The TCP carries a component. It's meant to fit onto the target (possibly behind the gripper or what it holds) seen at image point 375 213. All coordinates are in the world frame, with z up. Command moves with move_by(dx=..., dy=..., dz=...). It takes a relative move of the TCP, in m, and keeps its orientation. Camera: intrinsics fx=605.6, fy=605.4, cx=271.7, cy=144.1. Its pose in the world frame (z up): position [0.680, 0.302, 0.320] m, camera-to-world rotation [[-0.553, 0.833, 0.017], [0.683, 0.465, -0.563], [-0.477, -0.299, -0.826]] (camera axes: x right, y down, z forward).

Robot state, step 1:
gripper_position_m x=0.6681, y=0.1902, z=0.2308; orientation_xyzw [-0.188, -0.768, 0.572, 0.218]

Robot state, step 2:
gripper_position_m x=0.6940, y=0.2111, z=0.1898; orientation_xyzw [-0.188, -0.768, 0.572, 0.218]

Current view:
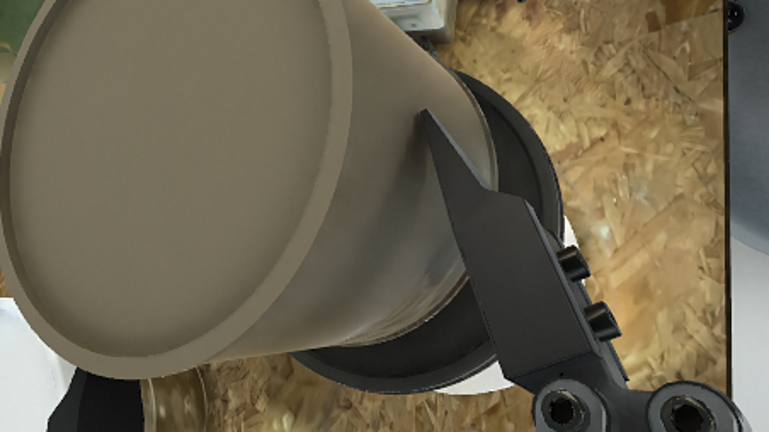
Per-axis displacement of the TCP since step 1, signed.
x=0.0259, y=0.0209, z=-0.0410
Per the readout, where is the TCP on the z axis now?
0.1898 m
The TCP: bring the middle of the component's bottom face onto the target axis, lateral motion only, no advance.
move_by(dx=0.0014, dy=0.0098, dz=0.0000)
